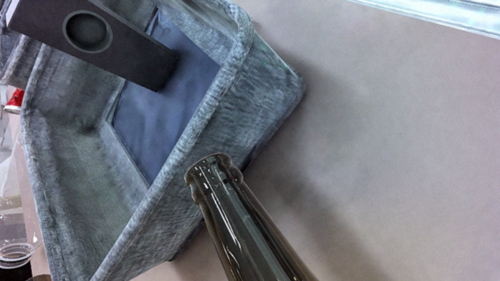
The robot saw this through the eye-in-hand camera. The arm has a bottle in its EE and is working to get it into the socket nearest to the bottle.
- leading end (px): (206, 166)
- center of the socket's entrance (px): (89, 33)
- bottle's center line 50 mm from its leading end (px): (257, 257)
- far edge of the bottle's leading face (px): (209, 173)
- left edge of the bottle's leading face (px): (183, 178)
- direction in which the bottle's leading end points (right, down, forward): [-0.52, -0.78, 0.33]
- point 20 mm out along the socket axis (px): (94, 42)
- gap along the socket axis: 178.1 mm
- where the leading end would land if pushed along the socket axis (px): (113, 30)
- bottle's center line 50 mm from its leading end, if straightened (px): (264, 251)
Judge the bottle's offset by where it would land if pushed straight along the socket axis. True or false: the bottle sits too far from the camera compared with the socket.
True
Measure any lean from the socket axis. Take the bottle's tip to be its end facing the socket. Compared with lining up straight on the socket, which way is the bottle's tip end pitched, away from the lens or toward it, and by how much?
Toward the lens, 12°
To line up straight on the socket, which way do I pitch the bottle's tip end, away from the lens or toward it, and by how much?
Away from the lens, 12°
